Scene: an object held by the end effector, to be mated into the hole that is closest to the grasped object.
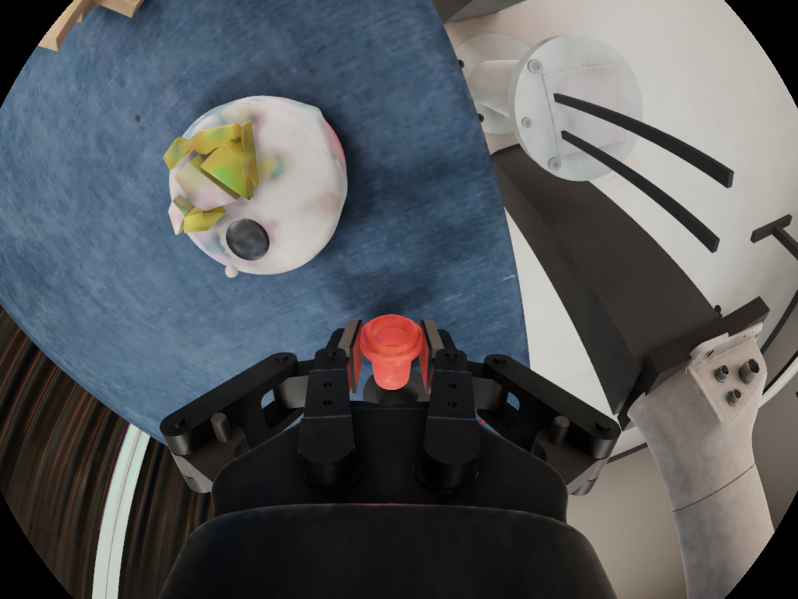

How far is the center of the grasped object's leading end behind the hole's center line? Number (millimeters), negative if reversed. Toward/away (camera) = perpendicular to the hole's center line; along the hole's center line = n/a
0

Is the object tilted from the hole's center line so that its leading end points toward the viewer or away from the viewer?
toward

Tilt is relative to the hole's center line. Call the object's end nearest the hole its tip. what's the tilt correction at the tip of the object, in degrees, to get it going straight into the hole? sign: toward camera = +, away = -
-9°

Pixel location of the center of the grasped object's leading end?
(391, 378)

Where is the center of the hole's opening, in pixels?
(397, 392)

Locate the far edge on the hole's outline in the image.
(396, 374)

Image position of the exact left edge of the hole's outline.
(375, 392)

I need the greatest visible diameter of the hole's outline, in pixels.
43

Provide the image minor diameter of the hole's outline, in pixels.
37

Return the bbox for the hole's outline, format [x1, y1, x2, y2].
[375, 374, 418, 411]

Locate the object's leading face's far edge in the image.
(391, 366)

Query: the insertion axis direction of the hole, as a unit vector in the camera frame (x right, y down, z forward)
[-0.01, 0.73, 0.68]

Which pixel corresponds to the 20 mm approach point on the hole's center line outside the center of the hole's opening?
(397, 374)

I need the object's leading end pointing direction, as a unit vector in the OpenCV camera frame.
[-0.01, 0.83, 0.56]

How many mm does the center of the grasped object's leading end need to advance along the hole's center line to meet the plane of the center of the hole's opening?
17 mm

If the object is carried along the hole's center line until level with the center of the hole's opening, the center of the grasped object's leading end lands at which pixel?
(391, 392)

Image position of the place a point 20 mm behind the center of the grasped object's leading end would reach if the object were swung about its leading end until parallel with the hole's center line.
(391, 357)
